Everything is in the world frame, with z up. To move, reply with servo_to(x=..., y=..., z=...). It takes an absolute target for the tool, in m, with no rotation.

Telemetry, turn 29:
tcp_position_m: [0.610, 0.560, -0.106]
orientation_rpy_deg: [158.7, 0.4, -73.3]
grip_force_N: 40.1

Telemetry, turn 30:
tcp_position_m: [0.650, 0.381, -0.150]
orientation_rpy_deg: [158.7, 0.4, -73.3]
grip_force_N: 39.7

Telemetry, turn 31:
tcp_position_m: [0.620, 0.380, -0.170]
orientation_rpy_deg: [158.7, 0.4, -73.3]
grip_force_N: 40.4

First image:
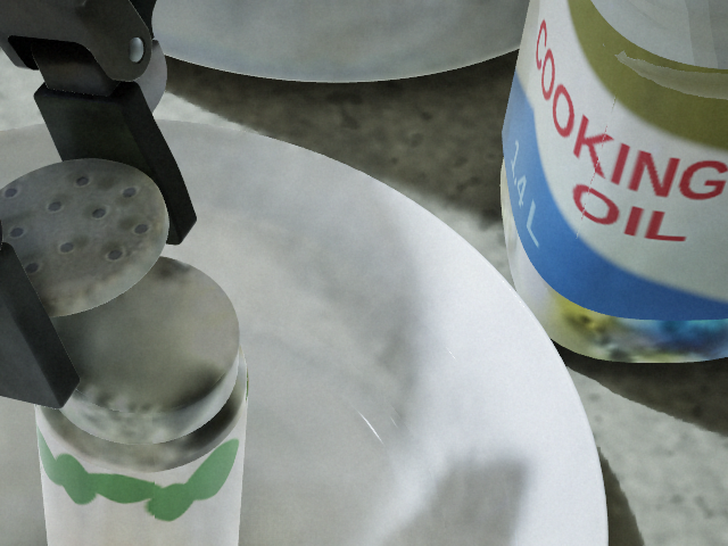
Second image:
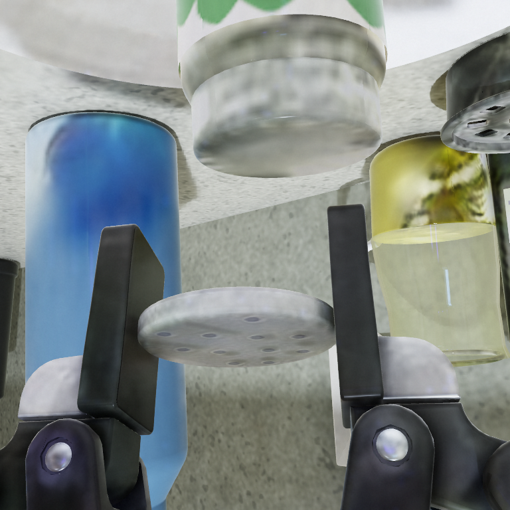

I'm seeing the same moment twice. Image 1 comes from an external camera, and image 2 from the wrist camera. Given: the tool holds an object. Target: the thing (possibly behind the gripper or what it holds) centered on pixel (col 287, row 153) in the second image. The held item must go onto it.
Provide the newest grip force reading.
40.4 N
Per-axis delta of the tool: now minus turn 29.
[0.010, -0.180, -0.064]
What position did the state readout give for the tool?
[0.620, 0.380, -0.170]
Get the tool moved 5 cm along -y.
servo_to(x=0.620, y=0.330, z=-0.170)
